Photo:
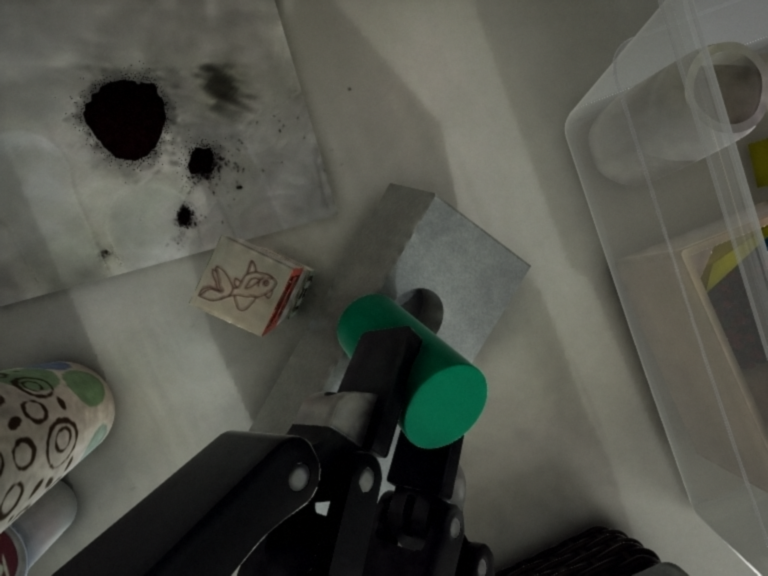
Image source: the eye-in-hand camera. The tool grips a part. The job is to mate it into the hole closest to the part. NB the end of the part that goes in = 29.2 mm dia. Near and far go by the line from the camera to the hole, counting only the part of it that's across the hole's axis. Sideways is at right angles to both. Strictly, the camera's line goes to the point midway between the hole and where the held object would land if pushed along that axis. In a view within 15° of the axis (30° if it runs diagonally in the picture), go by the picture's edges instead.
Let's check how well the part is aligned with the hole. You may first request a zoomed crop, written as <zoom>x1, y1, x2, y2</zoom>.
<zoom>200, 180, 480, 460</zoom>
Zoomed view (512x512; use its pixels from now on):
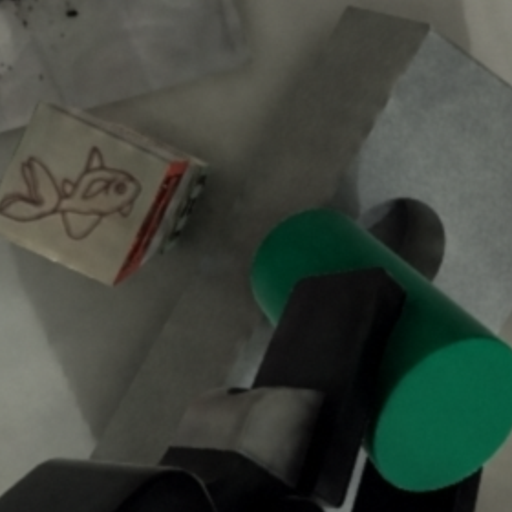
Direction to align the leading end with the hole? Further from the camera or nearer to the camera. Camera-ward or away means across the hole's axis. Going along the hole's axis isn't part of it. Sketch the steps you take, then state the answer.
Leading end at (309, 265), hole at (391, 258)
Gap along the axis ≈ 1.9 mm
Pushed straight in, it lands at (306, 262)
Its miss has a component of 60.1 px nearer to the camera
Scale that way ≈ 3.37 px/mm
Offset = 60.1 / 3.37 = 17.8 mm
So: further
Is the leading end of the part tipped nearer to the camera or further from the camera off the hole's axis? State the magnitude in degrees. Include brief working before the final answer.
Leading end at (309, 265)
50 mm back along its center line: (418, 387)
If it were straight, that would be at (424, 384)
The difference has a component of 1.7 px nearer to the camera
At about 4.13 px/mm, that's 1.7 / 4.13 = 0.4 mm
Its tail end leans asin(0.4 / 50) = 0° that way
So: 0°
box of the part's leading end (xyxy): [250, 207, 365, 321]
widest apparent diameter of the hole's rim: 129 px
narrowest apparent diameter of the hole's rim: 98 px
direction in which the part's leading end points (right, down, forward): [-0.41, -0.34, 0.85]
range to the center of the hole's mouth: 17.9 cm
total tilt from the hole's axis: 1°
